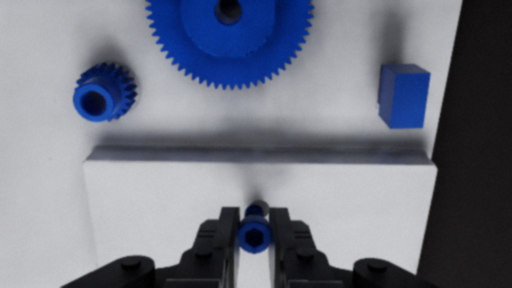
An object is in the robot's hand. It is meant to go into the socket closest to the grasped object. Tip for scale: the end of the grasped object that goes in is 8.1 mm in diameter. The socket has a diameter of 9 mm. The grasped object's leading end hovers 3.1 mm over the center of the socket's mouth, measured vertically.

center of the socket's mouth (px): x=259, y=209
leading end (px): x=254, y=213
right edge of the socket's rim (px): x=269, y=209
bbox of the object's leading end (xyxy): [244, 203, 263, 222]
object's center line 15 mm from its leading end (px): x=254, y=225
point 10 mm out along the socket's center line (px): x=259, y=221
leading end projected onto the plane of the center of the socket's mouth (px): x=254, y=209
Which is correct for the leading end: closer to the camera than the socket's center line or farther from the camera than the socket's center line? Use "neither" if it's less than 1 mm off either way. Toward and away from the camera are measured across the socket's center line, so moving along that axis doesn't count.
neither
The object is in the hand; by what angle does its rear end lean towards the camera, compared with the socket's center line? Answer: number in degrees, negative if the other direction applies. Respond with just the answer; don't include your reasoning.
14
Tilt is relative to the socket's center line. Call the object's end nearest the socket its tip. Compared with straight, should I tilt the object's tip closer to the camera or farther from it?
Closer to the camera.
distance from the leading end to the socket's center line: 2 mm
